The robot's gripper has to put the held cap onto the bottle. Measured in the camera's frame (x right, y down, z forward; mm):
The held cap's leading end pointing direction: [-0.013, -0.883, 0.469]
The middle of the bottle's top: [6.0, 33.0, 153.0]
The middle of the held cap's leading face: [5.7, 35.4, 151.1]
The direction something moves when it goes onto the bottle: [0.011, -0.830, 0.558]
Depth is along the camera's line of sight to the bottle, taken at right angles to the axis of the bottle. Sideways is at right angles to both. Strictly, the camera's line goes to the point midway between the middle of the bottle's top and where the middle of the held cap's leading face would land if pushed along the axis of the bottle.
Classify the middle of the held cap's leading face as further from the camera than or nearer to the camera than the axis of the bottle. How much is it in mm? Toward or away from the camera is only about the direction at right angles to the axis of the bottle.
0.2 mm nearer
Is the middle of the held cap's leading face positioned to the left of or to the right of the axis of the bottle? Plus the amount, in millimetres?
0.2 mm left
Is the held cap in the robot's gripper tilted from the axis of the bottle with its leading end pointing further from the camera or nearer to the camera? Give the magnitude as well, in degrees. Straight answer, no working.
6° nearer
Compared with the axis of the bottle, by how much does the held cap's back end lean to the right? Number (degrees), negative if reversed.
1
